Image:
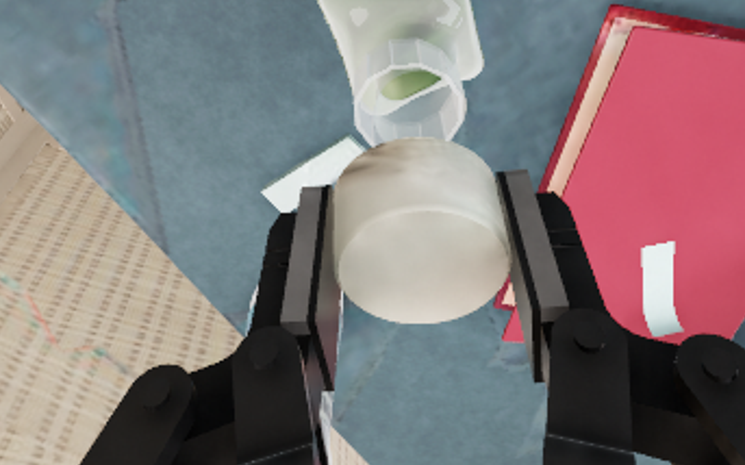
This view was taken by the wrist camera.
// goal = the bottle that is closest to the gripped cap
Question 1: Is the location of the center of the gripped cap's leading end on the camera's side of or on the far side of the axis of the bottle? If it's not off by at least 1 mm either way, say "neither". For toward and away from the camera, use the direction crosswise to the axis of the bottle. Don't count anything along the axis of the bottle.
camera's side
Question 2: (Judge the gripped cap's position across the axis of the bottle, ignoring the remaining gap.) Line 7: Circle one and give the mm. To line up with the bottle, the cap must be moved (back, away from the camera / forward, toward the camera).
Back, away from the camera, 3.6 mm
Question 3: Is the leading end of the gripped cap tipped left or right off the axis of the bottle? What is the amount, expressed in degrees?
0°
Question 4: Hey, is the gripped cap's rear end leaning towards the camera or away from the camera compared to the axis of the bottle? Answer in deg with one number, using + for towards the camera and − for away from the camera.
-7
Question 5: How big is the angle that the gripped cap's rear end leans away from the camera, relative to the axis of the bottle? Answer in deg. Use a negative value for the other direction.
7
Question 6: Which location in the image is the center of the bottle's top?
(408, 111)
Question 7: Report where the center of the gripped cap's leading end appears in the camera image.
(414, 199)
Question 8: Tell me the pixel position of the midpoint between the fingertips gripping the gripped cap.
(418, 223)
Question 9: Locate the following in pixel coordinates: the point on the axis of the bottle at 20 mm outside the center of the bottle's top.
(413, 152)
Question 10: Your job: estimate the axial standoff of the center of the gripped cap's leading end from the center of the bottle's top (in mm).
43.1 mm
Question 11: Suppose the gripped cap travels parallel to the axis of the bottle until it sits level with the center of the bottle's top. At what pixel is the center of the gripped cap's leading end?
(404, 101)
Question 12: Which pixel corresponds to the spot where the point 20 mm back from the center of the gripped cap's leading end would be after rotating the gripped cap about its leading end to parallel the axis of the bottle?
(421, 263)
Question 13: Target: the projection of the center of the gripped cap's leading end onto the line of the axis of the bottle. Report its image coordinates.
(420, 210)
